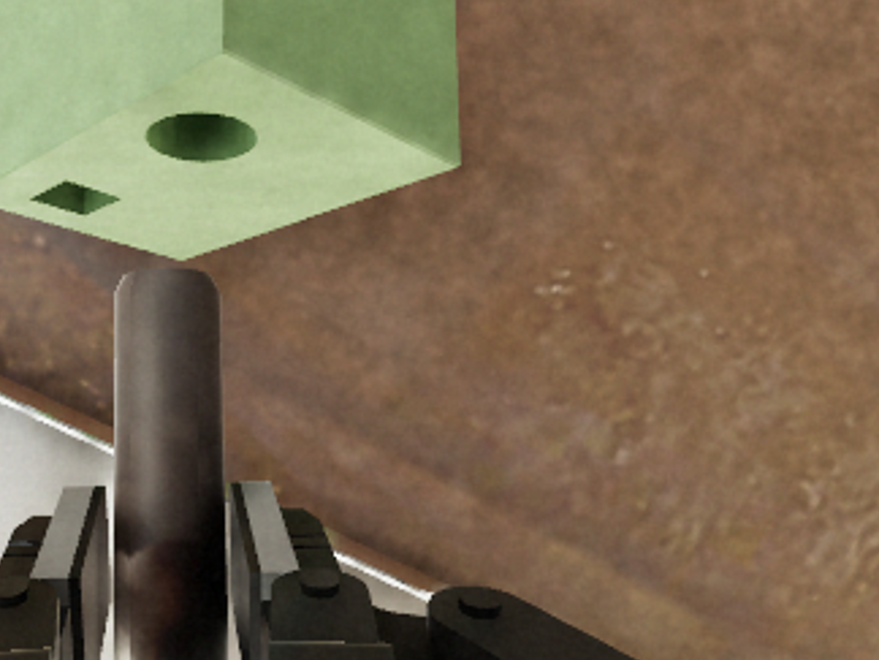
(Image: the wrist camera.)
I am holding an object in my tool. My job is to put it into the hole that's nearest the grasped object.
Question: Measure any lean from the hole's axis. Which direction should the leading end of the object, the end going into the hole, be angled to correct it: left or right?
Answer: right
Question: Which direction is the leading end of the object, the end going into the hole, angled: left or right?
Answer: left
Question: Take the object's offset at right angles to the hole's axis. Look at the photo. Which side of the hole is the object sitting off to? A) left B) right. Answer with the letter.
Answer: A
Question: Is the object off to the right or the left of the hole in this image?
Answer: The left
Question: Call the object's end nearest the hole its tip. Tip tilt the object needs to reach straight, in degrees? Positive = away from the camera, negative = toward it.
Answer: +5°
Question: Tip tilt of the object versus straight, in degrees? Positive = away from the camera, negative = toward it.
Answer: -5°
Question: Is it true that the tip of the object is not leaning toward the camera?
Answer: No
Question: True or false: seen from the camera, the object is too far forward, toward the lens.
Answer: True
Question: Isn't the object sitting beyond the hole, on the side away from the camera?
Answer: No
